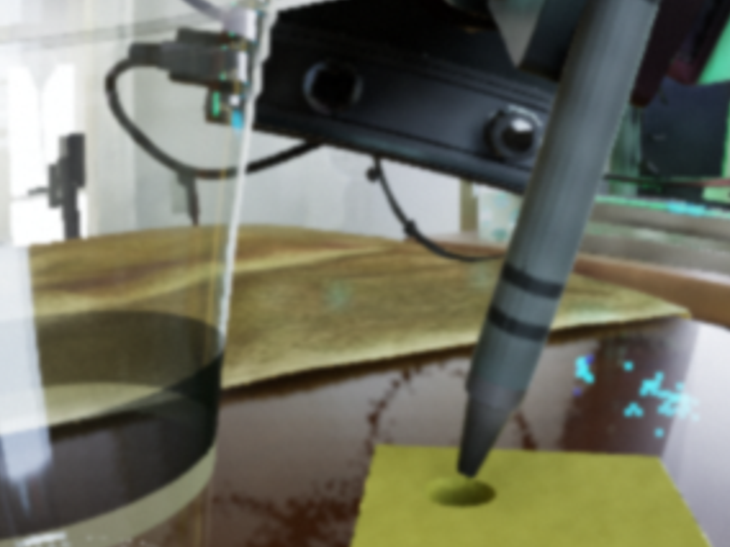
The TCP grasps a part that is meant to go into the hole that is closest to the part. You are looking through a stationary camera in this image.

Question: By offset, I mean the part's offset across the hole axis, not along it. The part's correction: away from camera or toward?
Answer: Toward the camera.

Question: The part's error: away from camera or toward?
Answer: Away from the camera.

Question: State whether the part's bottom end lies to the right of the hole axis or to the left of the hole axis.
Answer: Right

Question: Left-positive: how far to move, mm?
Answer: 0.7 mm

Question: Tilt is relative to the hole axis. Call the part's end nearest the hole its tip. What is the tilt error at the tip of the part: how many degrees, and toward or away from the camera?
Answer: 2° away from the camera
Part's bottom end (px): [465, 474]
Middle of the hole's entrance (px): [458, 491]
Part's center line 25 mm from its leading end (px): [526, 302]
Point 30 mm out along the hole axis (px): [468, 265]
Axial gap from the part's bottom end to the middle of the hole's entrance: 1.5 mm
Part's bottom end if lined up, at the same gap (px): [459, 482]
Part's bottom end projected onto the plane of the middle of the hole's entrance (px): [464, 484]
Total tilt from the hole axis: 15°
